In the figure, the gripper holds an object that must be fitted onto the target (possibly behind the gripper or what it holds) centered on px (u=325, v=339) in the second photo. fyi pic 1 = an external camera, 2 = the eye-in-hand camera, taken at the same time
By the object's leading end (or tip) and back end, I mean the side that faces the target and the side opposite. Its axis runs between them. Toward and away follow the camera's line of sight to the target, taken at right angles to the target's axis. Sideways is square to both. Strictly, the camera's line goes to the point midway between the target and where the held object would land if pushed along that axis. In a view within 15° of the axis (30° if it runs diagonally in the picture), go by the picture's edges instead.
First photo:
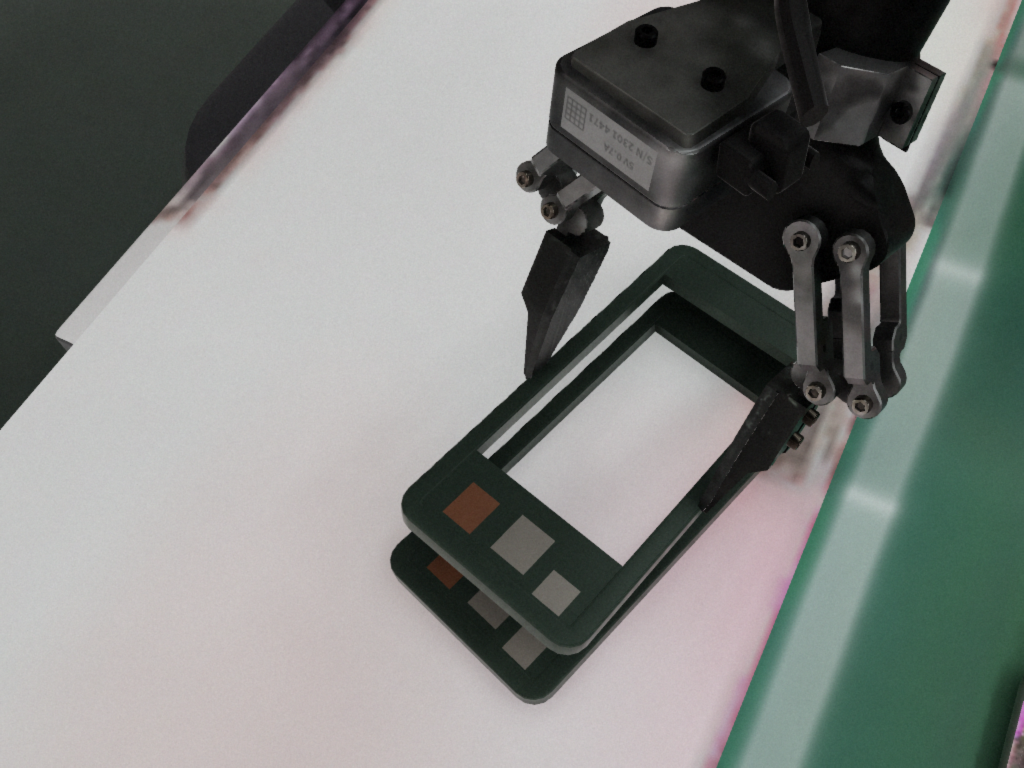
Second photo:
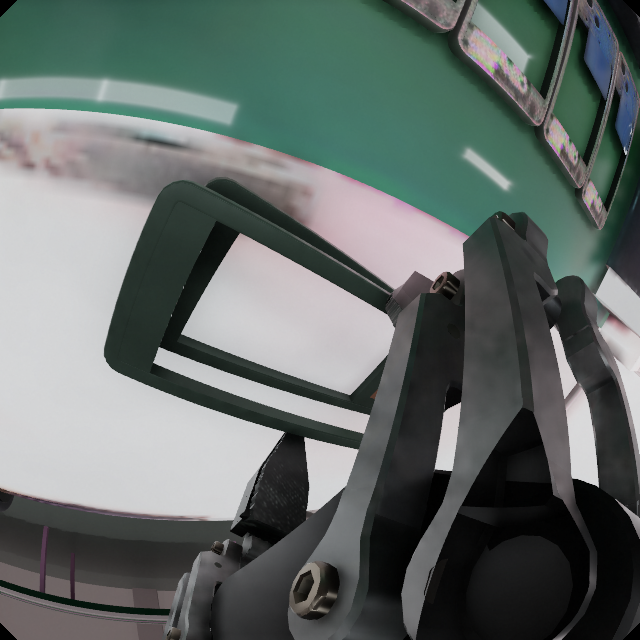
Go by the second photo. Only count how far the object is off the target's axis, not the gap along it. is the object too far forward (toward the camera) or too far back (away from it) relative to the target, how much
too far forward, 8.5 mm
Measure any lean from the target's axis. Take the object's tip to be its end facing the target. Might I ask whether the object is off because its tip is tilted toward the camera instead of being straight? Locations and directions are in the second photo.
No
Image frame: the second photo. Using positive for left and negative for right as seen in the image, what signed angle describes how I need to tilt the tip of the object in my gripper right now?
2°
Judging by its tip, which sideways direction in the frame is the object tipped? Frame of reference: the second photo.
Right
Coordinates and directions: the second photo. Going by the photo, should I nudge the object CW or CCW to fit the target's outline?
Nudge it 3° CW.
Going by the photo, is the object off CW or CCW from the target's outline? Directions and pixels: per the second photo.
It's off 3° CCW.
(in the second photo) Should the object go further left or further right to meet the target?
right
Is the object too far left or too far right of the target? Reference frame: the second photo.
left
